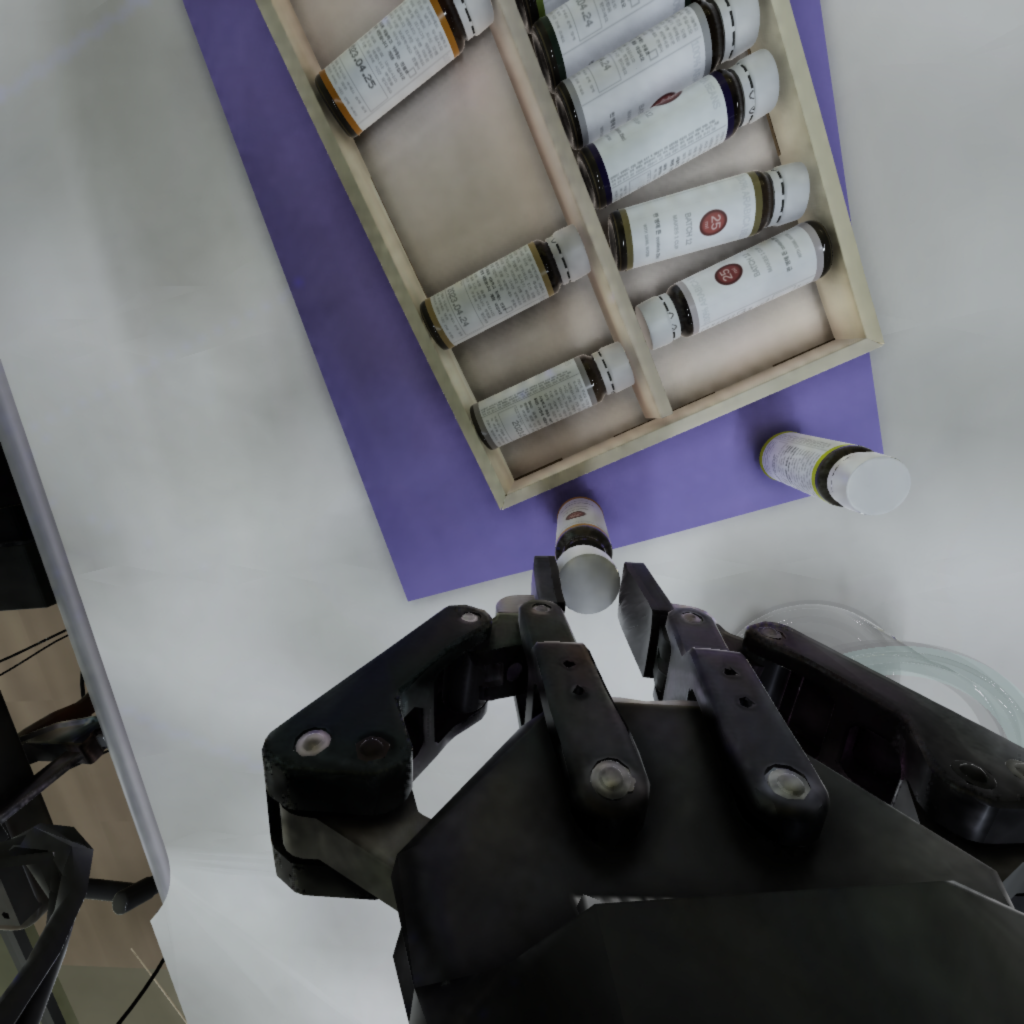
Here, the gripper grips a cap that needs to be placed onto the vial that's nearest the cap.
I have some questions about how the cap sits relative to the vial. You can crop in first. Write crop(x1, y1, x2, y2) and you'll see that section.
crop(510, 480, 650, 620)
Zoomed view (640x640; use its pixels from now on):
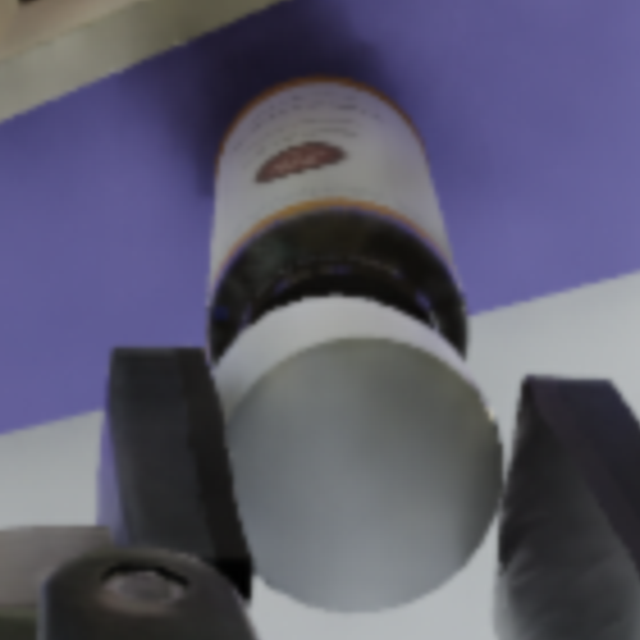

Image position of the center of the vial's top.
(340, 372)

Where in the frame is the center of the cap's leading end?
(332, 423)

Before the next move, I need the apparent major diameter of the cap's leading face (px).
266 px

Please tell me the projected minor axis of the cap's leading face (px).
252 px

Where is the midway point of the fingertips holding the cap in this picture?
(334, 476)

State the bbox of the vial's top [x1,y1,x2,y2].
[237, 274, 444, 467]

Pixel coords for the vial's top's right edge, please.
(446, 363)

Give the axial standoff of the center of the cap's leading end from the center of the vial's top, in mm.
21.8 mm

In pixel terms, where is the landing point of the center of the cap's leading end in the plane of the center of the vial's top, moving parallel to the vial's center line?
(324, 332)

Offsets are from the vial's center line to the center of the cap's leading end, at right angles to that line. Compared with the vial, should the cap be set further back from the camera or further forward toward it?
Further back

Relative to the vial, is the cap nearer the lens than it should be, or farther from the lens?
Nearer

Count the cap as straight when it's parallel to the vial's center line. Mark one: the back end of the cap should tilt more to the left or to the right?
left

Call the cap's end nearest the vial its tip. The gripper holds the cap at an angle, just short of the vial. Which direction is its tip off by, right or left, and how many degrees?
Left, 7 degrees

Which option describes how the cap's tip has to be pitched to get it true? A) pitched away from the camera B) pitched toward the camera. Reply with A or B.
B

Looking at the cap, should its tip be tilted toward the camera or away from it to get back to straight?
toward
